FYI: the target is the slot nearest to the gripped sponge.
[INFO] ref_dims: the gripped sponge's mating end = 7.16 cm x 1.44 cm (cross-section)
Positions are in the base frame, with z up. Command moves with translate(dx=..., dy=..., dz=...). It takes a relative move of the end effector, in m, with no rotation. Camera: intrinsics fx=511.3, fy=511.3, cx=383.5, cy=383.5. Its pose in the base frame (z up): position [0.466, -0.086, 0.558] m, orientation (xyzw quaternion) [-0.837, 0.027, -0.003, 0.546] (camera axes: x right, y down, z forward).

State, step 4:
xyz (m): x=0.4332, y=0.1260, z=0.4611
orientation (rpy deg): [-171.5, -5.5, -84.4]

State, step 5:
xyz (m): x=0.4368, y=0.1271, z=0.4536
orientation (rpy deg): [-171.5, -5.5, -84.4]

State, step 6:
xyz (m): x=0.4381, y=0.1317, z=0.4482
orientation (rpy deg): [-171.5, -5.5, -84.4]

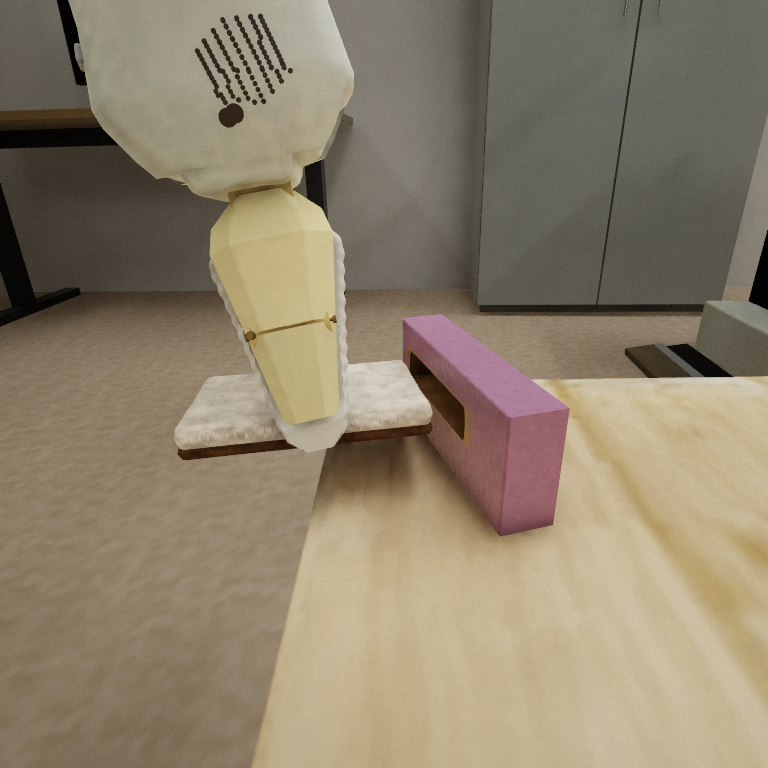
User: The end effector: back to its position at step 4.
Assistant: translate(dx=-0.0049, dy=-0.0057, dz=0.0129)

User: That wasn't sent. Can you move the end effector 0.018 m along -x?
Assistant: translate(dx=-0.0180, dy=0.0000, dz=0.0000)
